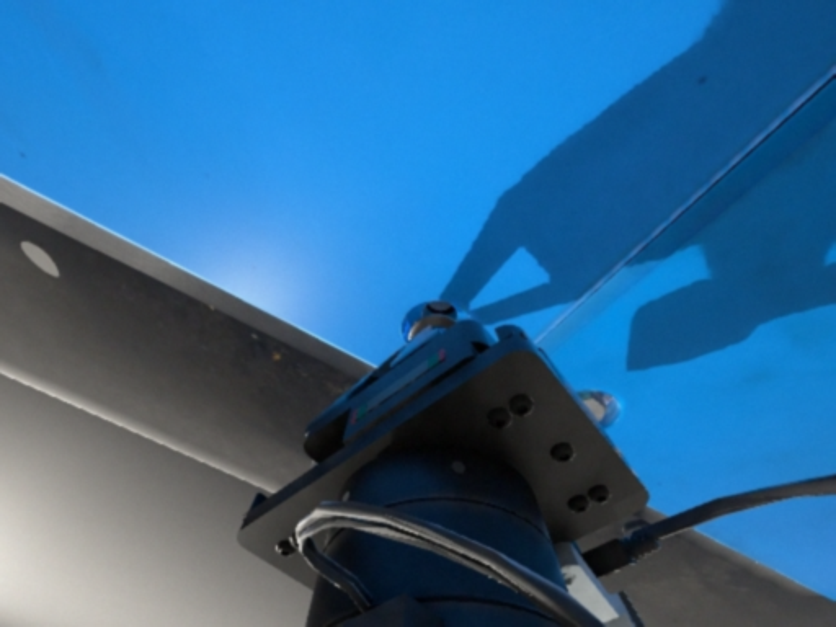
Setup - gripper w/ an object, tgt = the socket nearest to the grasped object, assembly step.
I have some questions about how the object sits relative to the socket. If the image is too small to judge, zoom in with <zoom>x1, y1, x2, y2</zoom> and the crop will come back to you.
<zoom>330, 250, 500, 420</zoom>
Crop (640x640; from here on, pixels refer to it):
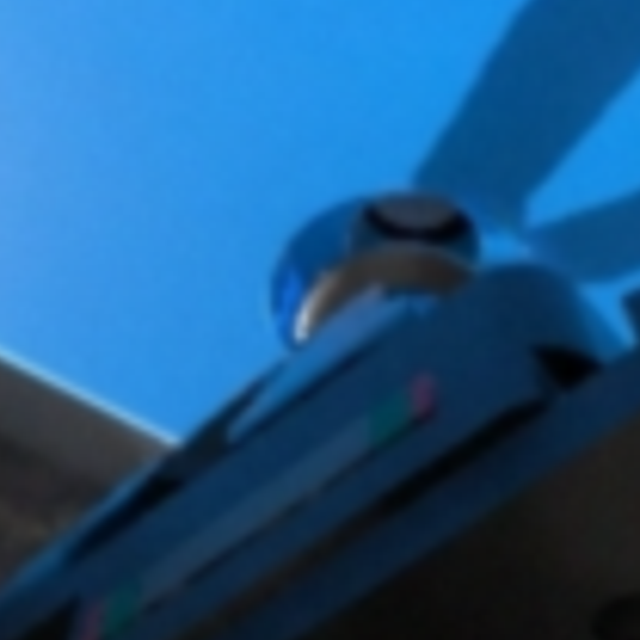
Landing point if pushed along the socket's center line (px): (406, 305)
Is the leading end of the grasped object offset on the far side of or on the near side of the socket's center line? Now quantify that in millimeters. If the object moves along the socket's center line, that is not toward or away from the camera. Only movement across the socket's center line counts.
Near side, 0.4 mm
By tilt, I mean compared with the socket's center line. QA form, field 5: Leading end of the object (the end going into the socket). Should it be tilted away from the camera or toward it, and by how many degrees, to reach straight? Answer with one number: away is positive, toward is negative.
-5°
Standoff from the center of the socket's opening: 5.9 mm
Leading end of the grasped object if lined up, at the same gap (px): (402, 333)
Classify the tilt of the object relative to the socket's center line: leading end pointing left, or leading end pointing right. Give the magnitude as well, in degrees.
Left, 2 degrees
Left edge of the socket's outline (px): (270, 290)
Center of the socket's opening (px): (405, 307)
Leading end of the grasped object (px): (403, 331)
